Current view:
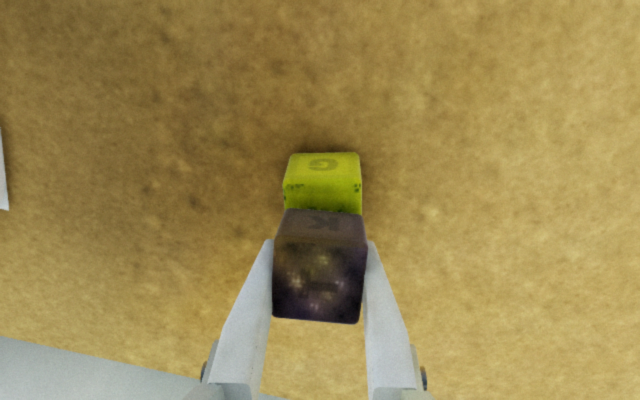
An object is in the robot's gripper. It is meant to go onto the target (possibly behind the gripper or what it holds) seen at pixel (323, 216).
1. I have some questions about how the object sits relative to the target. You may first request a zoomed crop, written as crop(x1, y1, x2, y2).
crop(240, 120, 440, 320)
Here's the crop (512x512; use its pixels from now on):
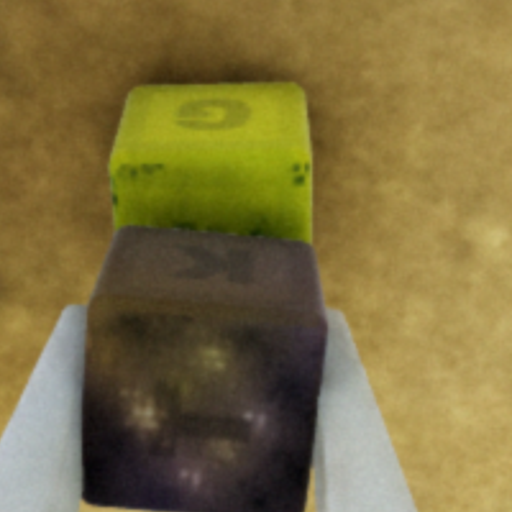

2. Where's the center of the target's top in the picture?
[212, 246]

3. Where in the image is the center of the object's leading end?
[207, 320]

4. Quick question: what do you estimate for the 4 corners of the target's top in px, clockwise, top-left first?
[109, 161], [309, 158], [307, 324], [125, 325]

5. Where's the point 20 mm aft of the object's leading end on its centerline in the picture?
[203, 370]

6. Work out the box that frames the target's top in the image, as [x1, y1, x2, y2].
[109, 158, 309, 325]

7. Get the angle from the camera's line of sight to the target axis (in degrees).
31

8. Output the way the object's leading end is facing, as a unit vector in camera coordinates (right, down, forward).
[0.04, -0.31, 0.95]

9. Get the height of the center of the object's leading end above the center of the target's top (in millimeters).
5.4

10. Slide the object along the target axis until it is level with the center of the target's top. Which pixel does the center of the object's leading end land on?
[208, 304]

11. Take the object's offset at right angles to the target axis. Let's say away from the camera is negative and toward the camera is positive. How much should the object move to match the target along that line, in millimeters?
+12.9 mm

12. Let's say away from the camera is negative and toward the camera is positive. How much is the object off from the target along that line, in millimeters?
-12.9 mm

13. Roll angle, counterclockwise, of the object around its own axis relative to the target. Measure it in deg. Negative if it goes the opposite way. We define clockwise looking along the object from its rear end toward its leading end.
-7

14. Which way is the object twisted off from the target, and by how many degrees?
Clockwise, 7°

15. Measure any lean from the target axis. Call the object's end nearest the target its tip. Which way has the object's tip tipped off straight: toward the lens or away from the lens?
Away from the lens, by 10°.
